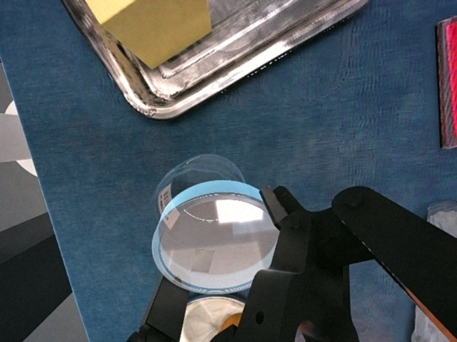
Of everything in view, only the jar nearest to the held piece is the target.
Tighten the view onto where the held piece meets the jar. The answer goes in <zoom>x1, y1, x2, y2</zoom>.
<zoom>110, 82, 370, 342</zoom>
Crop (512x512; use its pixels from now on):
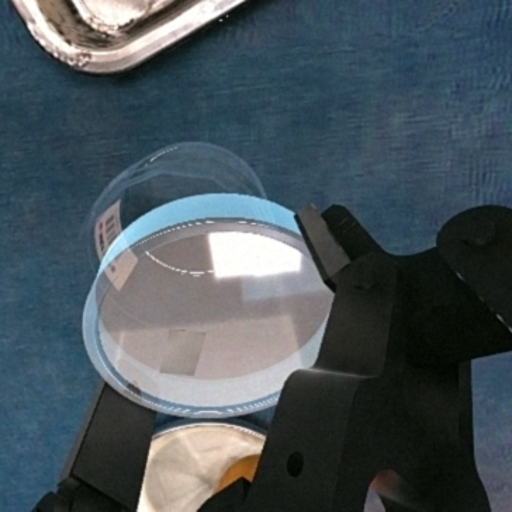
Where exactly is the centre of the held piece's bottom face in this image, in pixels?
[219, 299]
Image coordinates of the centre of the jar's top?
[177, 264]
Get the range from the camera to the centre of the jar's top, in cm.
13.5 cm
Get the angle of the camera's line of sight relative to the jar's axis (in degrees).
29
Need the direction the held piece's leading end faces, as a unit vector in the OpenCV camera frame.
[-0.08, -0.39, 0.92]
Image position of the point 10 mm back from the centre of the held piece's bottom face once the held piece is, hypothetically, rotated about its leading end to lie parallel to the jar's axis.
[217, 317]
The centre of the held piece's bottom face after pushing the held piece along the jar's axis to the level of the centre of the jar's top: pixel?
[220, 278]
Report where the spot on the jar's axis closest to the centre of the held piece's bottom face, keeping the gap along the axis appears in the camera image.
[170, 284]
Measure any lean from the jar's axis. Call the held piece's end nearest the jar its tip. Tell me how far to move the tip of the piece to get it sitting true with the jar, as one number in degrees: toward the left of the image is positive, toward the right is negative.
-7°
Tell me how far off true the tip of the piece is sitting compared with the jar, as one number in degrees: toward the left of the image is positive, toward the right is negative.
7°
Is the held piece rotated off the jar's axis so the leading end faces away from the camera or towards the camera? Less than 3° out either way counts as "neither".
Towards
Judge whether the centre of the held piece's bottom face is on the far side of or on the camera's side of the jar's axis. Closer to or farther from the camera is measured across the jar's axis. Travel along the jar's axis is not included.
Far side
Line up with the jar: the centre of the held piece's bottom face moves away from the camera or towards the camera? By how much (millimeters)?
2.2 mm towards
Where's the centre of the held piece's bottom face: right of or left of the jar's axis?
Right
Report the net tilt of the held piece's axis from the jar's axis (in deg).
12
